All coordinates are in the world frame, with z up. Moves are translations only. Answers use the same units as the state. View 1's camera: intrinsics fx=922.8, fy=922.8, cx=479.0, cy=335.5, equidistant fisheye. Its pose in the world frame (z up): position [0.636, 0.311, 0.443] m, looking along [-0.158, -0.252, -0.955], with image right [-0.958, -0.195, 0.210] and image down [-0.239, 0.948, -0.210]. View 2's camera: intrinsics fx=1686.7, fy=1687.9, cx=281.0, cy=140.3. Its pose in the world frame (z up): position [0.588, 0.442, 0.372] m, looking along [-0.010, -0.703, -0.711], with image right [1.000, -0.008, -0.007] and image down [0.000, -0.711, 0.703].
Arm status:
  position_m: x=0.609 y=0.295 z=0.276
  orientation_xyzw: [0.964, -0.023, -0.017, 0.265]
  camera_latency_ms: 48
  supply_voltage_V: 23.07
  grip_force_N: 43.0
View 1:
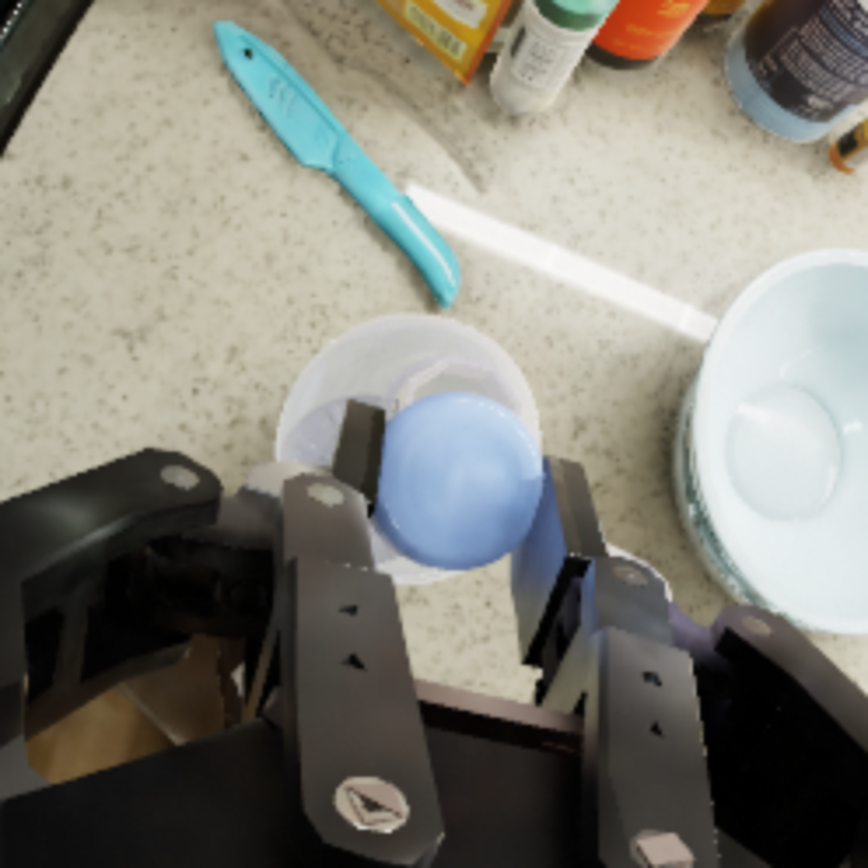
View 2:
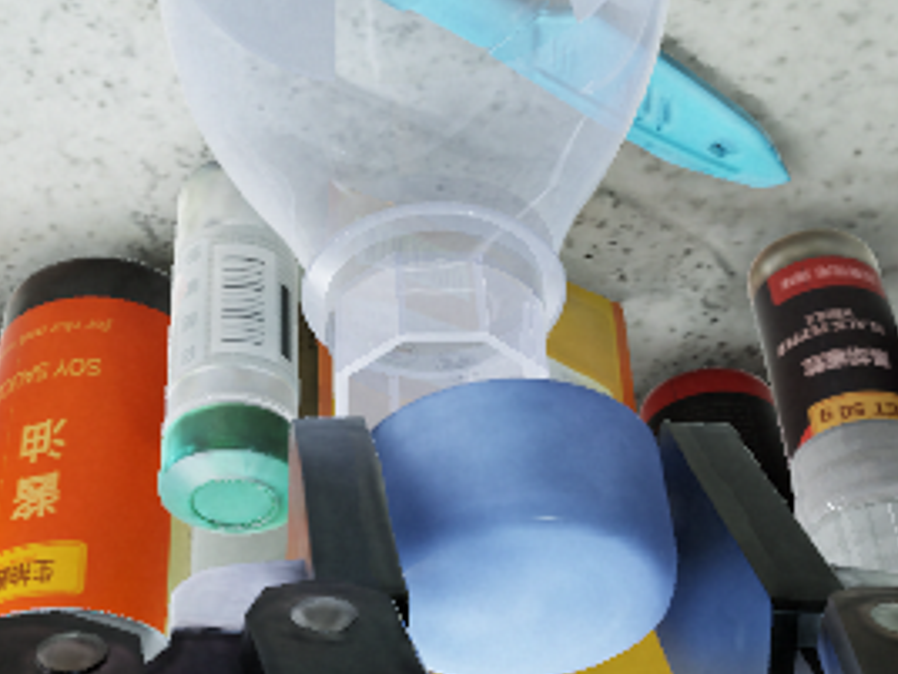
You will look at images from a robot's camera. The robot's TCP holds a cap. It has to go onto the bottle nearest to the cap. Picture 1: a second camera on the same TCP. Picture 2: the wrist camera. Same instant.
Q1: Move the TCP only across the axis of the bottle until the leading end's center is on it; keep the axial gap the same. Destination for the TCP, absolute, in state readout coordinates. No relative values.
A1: x=0.605 y=0.278 z=0.276
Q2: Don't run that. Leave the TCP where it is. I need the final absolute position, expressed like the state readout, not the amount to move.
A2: x=0.609 y=0.295 z=0.276
